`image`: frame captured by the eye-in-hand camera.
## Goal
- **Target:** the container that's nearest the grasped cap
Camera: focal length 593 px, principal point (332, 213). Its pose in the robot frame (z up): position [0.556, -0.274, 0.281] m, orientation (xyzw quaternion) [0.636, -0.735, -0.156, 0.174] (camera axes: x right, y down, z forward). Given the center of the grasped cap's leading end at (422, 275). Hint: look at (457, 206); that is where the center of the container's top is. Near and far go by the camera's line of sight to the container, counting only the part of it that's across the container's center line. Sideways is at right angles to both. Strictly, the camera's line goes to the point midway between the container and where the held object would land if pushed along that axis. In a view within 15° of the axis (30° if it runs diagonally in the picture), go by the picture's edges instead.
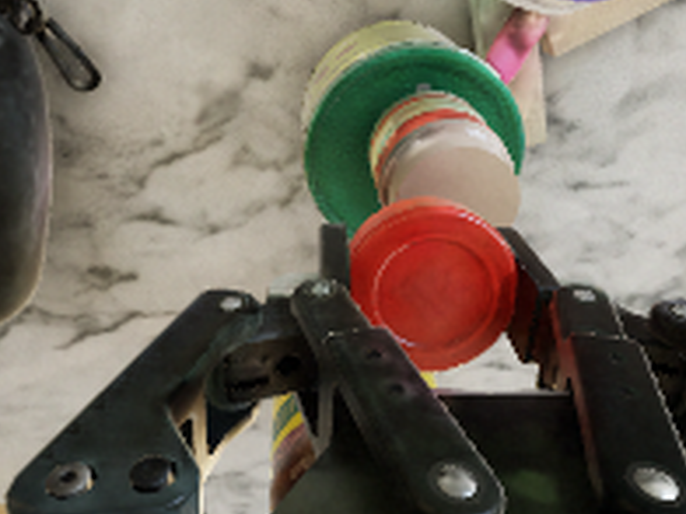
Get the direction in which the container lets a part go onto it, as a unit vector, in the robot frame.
[0.00, 0.00, -1.00]
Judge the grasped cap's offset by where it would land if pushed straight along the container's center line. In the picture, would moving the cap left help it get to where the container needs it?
No
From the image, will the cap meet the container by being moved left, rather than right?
No
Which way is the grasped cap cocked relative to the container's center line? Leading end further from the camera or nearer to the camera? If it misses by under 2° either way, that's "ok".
further
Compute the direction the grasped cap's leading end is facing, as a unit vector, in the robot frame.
[-0.23, 0.00, -0.97]
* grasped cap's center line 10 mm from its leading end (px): (429, 289)
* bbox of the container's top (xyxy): [394, 146, 520, 261]
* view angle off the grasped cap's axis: 22°
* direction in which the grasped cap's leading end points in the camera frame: [-0.03, -0.24, 0.97]
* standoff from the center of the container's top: 28.8 mm
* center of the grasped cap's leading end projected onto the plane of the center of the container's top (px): (404, 225)
